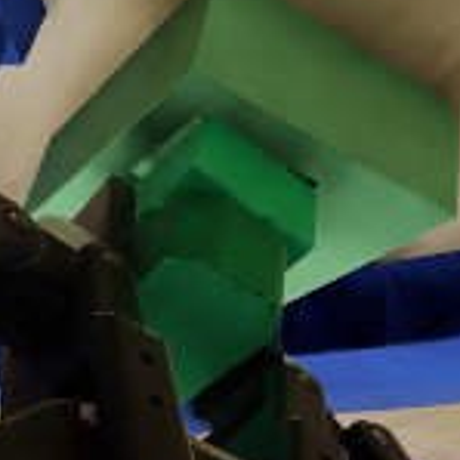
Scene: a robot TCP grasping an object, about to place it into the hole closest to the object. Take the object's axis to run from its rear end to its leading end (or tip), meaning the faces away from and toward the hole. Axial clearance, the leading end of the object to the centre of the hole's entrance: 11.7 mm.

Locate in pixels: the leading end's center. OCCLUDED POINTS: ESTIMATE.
[176, 233]
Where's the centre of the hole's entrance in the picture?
[183, 205]
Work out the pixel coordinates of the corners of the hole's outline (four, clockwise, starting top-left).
[68, 221], [196, 116], [320, 184], [173, 272]
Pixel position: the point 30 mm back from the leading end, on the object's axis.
[153, 325]
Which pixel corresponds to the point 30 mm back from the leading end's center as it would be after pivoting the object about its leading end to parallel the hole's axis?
[146, 349]
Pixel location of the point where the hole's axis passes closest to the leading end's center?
[173, 246]
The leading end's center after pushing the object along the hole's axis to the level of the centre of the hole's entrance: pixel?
[187, 192]
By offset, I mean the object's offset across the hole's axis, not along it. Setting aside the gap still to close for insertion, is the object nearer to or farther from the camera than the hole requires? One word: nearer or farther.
nearer
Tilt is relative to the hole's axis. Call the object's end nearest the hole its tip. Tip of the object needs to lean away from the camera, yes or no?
No
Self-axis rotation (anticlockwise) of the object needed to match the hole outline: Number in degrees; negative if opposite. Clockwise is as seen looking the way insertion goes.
2
